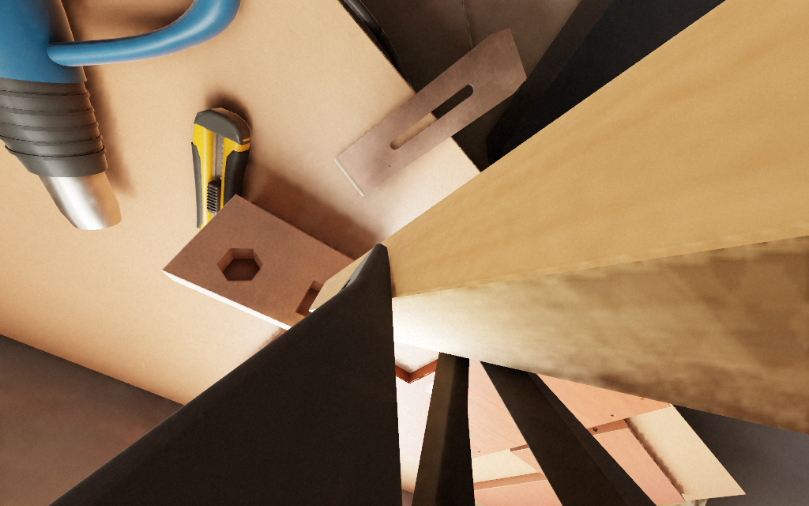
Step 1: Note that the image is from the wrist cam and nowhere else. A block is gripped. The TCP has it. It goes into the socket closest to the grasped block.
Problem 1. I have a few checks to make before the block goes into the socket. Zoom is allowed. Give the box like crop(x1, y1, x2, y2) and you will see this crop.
crop(260, 210, 420, 370)
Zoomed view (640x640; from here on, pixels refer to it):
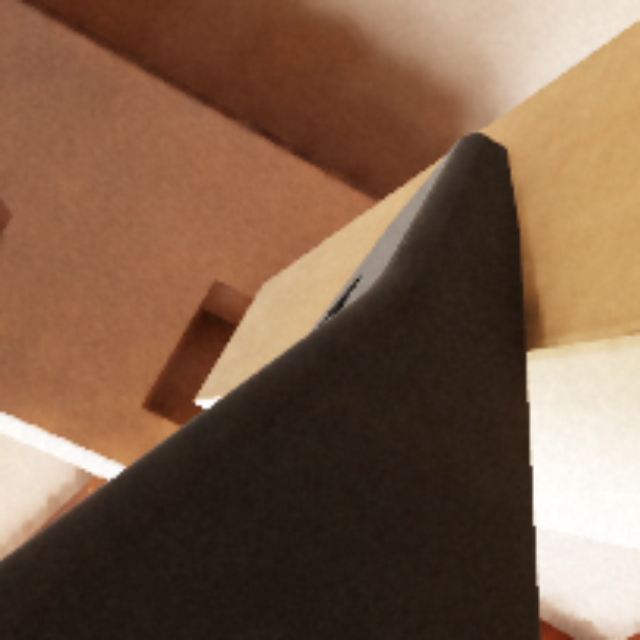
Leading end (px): (314, 384)
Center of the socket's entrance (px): (268, 384)
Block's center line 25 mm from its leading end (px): (343, 380)
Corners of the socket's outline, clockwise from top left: (215, 278), (381, 363), (322, 491), (140, 407)
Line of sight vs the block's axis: 12.1 deg
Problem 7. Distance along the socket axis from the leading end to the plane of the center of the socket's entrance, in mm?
Unclear from nearly end-on: roughly 12 to 36 mm. A look from the side would settle it.
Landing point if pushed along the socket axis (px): (286, 400)
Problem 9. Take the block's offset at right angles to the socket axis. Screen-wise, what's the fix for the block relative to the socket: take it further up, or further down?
Take it further up on the screen.
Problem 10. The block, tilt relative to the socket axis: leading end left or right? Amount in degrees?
1.7 deg right
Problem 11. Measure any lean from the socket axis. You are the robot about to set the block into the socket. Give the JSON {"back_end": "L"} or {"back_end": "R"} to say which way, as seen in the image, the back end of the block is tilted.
{"back_end": "L"}
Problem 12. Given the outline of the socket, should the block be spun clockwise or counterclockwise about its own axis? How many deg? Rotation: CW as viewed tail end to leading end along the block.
1.2 deg counterclockwise
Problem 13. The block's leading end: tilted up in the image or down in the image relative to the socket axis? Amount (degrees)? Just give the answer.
6.7 deg up
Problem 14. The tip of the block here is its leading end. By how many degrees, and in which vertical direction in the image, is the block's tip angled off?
6.7° up
